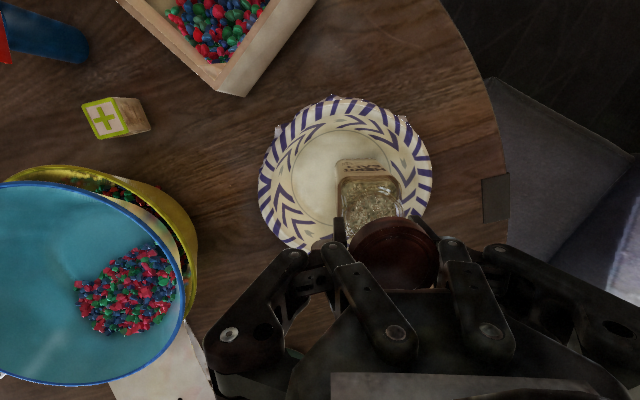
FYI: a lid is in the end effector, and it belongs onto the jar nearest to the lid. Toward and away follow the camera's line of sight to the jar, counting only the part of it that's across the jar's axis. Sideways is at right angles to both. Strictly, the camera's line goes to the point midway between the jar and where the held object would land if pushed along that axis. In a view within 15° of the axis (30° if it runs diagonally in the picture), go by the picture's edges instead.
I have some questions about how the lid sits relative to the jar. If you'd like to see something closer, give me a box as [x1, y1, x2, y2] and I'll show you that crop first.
[300, 170, 440, 310]
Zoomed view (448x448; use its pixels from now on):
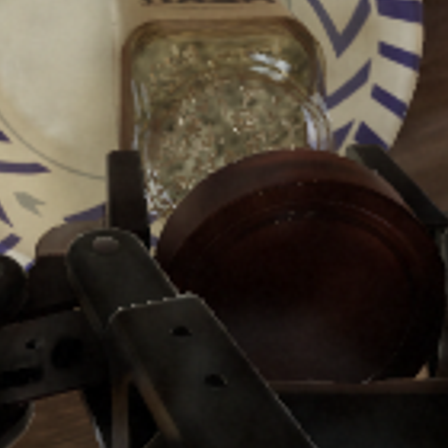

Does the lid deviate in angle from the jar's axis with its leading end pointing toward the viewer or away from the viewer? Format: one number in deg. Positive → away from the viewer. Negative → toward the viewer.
1

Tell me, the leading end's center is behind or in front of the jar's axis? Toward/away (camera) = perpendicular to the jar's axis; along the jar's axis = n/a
behind

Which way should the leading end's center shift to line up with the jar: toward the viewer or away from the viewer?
toward
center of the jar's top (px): (243, 173)
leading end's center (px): (283, 269)
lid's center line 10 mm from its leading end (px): (299, 304)
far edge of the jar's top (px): (278, 251)
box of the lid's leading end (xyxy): [152, 147, 417, 379]
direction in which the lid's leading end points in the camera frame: [0.03, -0.32, 0.95]
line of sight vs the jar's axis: 27°
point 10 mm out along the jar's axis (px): (253, 196)
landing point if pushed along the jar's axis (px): (251, 199)
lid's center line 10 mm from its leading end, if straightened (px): (299, 305)
